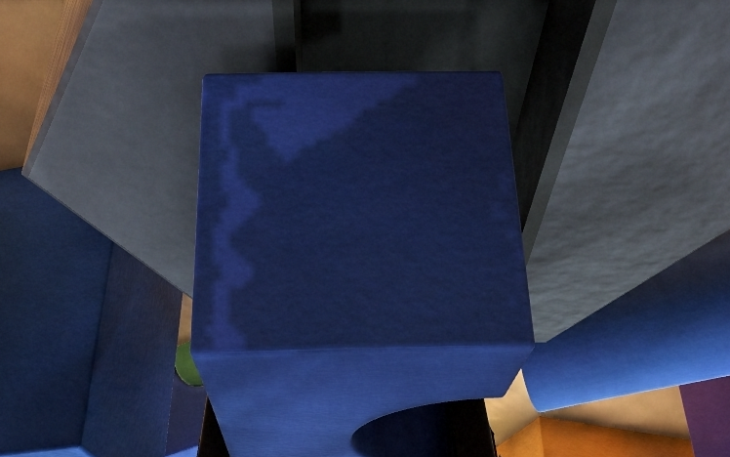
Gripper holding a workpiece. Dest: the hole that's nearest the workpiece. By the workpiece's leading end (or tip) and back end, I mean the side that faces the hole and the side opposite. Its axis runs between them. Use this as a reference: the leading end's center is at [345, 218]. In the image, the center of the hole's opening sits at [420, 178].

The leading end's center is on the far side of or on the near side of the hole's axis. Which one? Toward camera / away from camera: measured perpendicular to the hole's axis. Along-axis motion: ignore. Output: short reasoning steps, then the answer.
Leading end at [345, 218], hole at [420, 178]
Gap along the axis ≈ 6.2 mm
Pushed straight in, it lands at [344, 188]
Its miss has a component of 7.1 px to the far side
Scale that way ≈ 3.87 px/mm
Offset = 7.1 / 3.87 = 1.8 mm
=> Far side
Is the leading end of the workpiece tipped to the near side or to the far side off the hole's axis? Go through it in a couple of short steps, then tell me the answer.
If it were straight, the workpiece would be seen about 53° from end-on
It's seen about 60° from end-on
Its back end leans 60 - 53 = 7° to the far side, so its leading end points to the near side
=> Near side
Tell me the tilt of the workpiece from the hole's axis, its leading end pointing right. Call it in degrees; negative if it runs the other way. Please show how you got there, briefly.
Leading end at [345, 218]
30 mm back along its center line: [350, 394]
If it were straight, that would be at [345, 384]
The difference has a component of 3.5 px right
At about 6.78 px/mm, that's 3.5 / 6.78 = 0.5 mm
Its back end leans asin(0.5 / 30) = 1° that way, so its leading end points left
=> -1
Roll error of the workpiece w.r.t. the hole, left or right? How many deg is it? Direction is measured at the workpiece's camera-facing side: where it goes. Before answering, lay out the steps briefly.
Across its leading end, its midline runs from [229, 220] to [459, 217]
Matched to the hole, that would run from [229, 220] to [459, 216]
So it's rolled about 1° right
=> 1° right
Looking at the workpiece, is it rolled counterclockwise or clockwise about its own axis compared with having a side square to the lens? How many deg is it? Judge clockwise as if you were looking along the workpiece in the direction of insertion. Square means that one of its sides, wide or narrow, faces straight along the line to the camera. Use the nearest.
2° clockwise
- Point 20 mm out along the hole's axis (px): [426, 280]
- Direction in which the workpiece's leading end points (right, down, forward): [-0.03, -0.92, 0.40]
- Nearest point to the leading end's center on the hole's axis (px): [422, 208]
